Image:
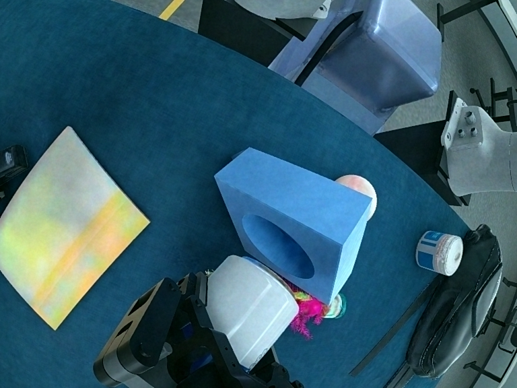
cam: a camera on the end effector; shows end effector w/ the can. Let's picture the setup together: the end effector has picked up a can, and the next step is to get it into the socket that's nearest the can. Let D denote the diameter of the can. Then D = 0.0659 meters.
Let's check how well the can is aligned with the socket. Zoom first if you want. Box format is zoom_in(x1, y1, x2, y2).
zoom_in(200, 198, 390, 388)
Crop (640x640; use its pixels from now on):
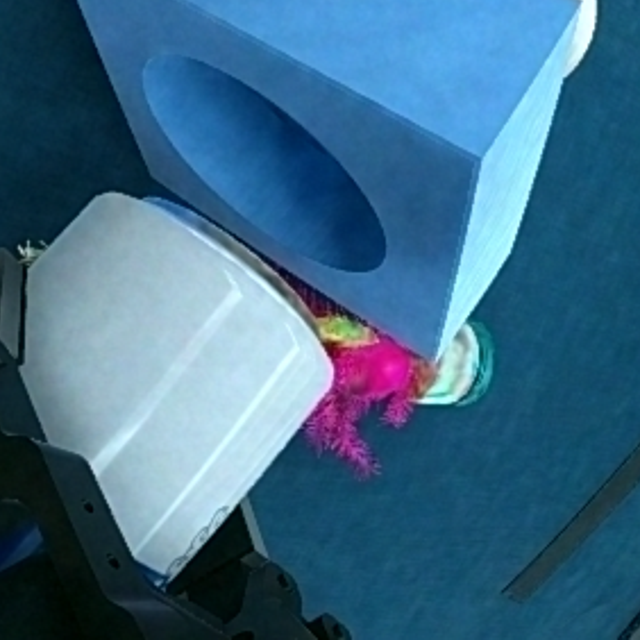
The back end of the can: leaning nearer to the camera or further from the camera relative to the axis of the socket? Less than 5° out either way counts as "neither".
neither
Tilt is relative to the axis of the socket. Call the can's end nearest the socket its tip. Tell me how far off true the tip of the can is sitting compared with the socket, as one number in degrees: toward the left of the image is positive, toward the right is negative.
2°
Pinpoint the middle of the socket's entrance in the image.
x=257, y=170
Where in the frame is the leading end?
x=230, y=271
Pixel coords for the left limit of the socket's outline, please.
x=142, y=71
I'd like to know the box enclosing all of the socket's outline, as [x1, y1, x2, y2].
[142, 54, 386, 272]
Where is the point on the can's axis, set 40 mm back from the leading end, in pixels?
x=112, y=408
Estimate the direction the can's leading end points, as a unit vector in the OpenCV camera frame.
[0.63, -0.64, 0.44]
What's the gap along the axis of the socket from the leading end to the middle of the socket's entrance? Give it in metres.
0.0225 m
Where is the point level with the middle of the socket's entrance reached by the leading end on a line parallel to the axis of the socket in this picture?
x=292, y=198
